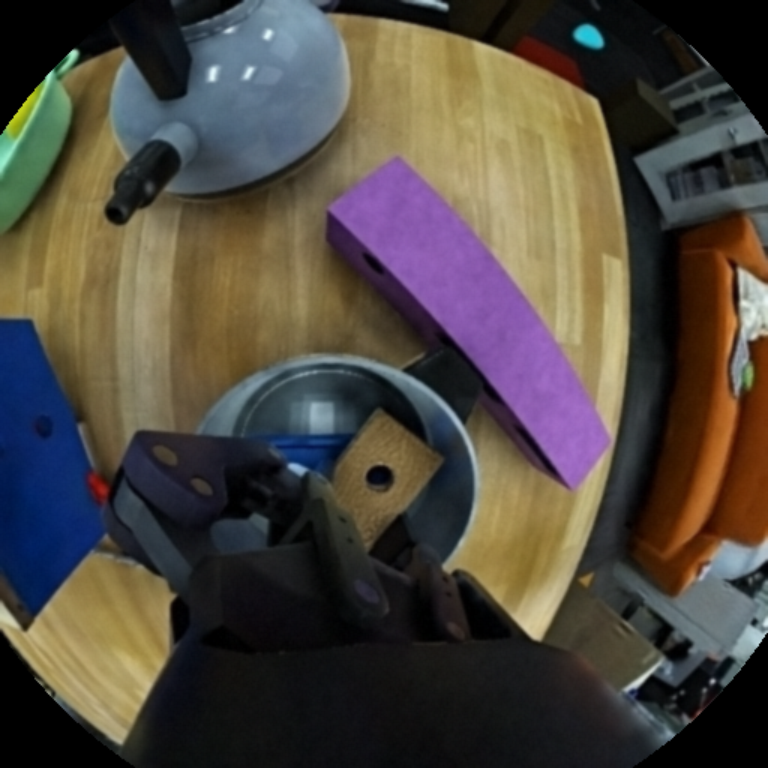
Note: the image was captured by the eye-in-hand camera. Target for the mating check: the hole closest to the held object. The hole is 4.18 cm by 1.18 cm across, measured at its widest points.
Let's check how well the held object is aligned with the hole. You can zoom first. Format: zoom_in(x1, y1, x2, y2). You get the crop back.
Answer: zoom_in(260, 290, 550, 580)
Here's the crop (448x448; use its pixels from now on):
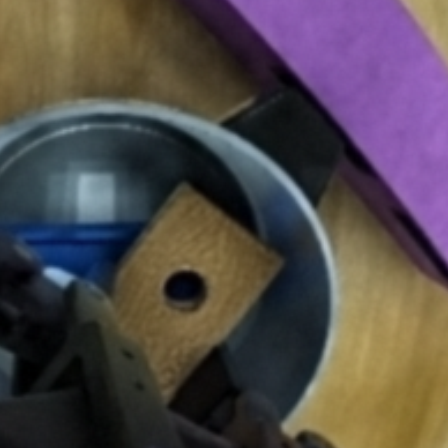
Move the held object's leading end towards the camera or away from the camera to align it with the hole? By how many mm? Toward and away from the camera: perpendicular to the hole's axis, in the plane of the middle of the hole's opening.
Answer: Hard to tell from this view: probably between 15.0 mm towards and 2.0 mm towards. I'd look again from closer, or from another side.
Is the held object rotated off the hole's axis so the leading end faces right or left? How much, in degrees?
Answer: Left, 7°
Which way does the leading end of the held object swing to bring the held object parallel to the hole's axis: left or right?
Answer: Right
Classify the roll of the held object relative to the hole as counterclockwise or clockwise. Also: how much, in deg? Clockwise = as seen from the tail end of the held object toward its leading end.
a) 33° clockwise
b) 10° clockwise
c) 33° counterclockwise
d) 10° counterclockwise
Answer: d
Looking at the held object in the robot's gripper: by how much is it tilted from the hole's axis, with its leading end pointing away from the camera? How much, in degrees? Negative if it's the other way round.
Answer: 1
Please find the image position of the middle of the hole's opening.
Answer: (325, 123)
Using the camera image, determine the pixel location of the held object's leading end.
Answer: (235, 220)
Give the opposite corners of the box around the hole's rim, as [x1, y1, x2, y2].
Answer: [275, 74, 372, 172]
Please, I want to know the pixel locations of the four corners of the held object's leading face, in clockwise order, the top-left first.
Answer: (183, 179), (278, 253), (288, 260), (185, 182)
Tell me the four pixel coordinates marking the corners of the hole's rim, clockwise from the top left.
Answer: (275, 74), (290, 75), (372, 172), (354, 165)
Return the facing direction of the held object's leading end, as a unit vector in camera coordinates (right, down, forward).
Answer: [0.61, -0.79, 0.06]
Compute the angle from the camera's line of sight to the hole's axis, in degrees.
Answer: 76°
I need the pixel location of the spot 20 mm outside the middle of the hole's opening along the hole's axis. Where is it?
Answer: (282, 170)
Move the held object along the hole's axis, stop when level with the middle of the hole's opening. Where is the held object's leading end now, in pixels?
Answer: (323, 126)
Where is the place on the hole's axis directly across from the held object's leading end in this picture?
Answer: (234, 219)
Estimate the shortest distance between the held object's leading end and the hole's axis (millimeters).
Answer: 4.3 mm
